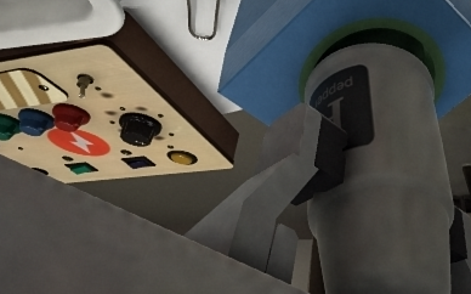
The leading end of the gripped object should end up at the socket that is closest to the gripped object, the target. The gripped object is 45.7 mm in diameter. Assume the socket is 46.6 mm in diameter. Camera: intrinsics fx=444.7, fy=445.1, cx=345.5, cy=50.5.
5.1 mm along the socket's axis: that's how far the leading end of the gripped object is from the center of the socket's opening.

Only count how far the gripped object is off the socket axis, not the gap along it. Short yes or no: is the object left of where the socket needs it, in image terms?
Yes
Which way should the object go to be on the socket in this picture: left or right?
right
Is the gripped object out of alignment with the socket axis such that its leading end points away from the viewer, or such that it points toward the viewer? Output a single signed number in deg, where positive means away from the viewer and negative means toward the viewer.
-4
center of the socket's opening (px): [373, 84]
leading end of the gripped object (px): [369, 94]
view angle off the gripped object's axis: 42°
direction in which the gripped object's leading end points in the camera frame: [-0.02, -0.59, 0.81]
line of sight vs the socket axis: 36°
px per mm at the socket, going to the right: 2.7
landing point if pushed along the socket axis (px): [366, 86]
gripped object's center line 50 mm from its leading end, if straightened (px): [403, 206]
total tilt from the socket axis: 9°
